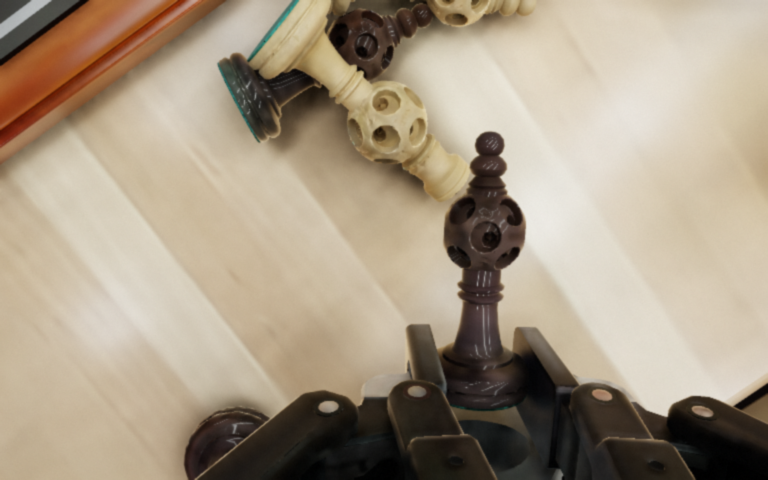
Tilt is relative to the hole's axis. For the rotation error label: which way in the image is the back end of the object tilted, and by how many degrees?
Right, 3°
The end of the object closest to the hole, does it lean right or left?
It leans left.
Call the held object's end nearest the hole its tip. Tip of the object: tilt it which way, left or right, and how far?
3° to the right
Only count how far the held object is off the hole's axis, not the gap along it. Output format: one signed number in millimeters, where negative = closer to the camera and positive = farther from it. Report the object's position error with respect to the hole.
5.6
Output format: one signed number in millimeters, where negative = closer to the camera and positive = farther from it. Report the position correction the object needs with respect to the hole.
-5.6
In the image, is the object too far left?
No
